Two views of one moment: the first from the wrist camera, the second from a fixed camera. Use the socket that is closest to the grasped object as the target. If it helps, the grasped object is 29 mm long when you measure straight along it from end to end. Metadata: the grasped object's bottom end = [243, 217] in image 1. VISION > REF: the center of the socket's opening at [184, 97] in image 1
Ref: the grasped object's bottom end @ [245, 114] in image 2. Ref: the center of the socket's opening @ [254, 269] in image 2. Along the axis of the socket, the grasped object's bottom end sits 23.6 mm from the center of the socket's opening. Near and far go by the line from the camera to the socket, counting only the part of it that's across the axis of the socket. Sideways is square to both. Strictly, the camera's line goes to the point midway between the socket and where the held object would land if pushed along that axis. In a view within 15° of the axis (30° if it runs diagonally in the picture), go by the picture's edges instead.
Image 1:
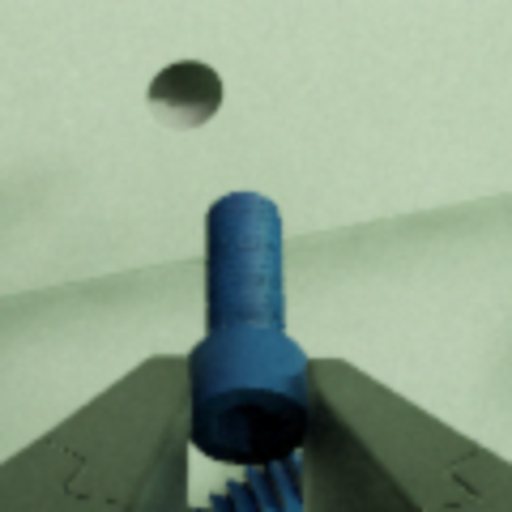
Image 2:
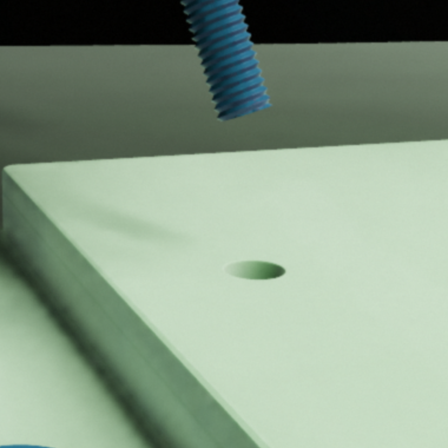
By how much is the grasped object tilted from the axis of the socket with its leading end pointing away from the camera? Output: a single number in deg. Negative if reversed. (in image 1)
-9

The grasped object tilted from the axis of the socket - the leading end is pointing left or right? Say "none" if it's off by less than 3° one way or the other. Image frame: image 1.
Right

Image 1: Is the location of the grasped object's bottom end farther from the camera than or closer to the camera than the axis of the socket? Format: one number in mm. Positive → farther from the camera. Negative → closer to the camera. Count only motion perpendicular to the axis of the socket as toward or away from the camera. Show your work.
Image 1: leading end at [243, 217], socket at [184, 97]
Image 2: leading end at [245, 114], socket at [254, 269]
Let g be the gap along the axis, d the offset away from image 1's camera, and s the offset to the right in image 1
s ≈ -0.7 mm
In image 1 it looks 14.4 mm out along the axis: 0.51 g + 0.86 d = 14.4
In image 2 it looks 22.0 mm out along the axis: 0.95 g - 0.22 d - 0.22 s = 22.0
Solving: g = 23.6 mm, d = 2.7 mm
=> +2.7
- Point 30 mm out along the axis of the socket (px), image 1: [256, 226]
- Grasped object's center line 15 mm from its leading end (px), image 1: [246, 323]
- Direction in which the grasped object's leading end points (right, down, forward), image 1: [-0.01, -0.72, 0.69]
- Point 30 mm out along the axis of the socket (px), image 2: [264, 68]
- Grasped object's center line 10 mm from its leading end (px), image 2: [224, 45]
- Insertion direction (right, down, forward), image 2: [-0.02, 0.94, 0.33]
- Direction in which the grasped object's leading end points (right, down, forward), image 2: [0.30, 0.94, 0.15]
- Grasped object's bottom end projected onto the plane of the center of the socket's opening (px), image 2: [238, 271]
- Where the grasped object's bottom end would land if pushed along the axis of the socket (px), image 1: [188, 117]

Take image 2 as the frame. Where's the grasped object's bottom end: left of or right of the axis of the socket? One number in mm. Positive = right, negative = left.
-2.4
